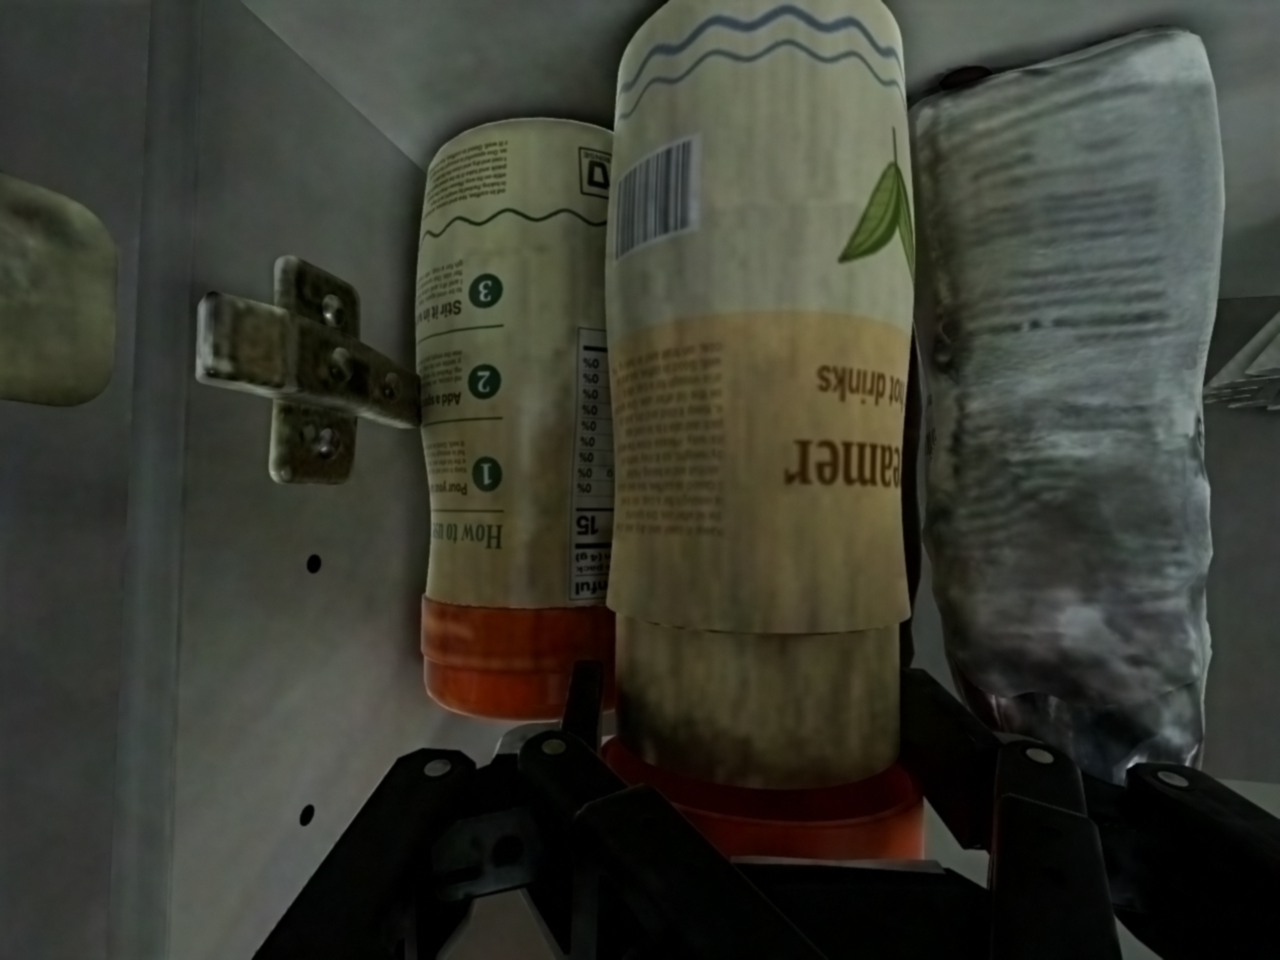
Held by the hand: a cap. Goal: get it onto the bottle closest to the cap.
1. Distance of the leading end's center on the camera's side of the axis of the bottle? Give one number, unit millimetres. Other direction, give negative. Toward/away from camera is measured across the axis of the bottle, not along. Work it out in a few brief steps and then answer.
Leading end at (753, 758), bottle at (753, 727)
Gap along the axis ≈ 5.2 mm
Pushed straight on, it lands at (753, 736)
Its miss has a component of 9.3 px nearer to the camera
Scale that way ≈ 1.44 px/mm
Offset = 9.3 / 1.44 = 6.5 mm
Final answer: 6.5
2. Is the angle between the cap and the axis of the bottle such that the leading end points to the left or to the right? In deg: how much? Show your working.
Leading end at (753, 758)
20 mm back along its center line: (751, 847)
If it were straight, that would be at (753, 844)
The difference has a component of 2.1 px to the left
At about 4.33 px/mm, that's 2.1 / 4.33 = 0.5 mm
Its tail end leans asin(0.5 / 20) = 1° that way, so its leading end points to the right
Final answer: 1° right
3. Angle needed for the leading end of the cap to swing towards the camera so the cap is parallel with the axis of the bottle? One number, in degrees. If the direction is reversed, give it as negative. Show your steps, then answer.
Leading end at (753, 758)
20 mm back along its center line: (751, 847)
If it were straight, that would be at (753, 844)
The difference has a component of 3.7 px nearer to the camera
At about 2.25 px/mm, that's 3.7 / 2.25 = 1.6 mm
Its tail end leans asin(1.6 / 20) = 5° that way, so its leading end points further from the camera
Final answer: 5
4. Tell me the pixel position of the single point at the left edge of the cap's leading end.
(599, 743)
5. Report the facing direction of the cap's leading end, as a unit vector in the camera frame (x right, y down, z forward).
[0.04, -0.99, 0.12]
